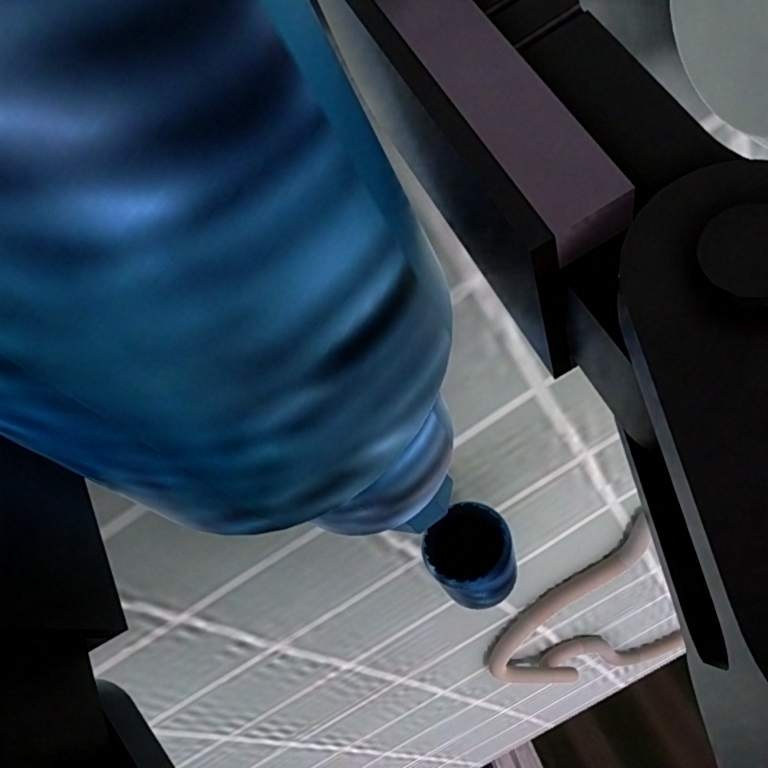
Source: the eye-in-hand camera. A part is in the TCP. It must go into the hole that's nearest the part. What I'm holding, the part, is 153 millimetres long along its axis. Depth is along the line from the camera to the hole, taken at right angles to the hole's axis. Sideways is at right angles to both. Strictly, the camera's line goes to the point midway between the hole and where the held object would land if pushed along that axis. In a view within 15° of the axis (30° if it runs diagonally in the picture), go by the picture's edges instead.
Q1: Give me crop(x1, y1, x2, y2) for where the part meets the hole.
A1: crop(210, 260, 610, 660)
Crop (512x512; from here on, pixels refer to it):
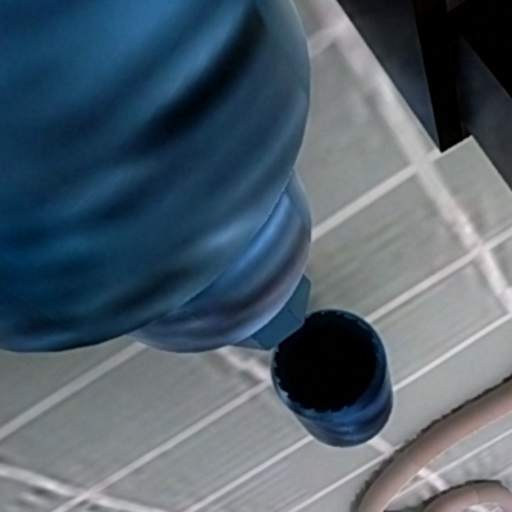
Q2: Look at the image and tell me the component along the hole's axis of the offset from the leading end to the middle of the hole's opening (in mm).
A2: 30.8 mm
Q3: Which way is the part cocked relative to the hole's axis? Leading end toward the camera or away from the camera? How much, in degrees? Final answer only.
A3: Away, 4°
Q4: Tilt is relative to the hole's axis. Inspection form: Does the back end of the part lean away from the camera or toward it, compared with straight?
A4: The back end leans 4° toward the camera.
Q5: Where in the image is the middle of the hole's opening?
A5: (325, 360)
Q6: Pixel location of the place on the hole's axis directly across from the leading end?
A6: (286, 276)
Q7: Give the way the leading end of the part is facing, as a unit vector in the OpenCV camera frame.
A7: [0.33, 0.44, 0.84]
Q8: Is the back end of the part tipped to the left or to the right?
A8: left
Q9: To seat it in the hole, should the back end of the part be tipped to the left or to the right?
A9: right
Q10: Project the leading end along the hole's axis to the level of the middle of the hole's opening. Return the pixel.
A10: (303, 379)
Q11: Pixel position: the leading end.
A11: (258, 298)
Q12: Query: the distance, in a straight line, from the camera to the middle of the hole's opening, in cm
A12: 15.0 cm
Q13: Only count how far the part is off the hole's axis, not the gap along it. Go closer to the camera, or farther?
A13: Farther.
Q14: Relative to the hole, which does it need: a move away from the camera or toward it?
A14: away
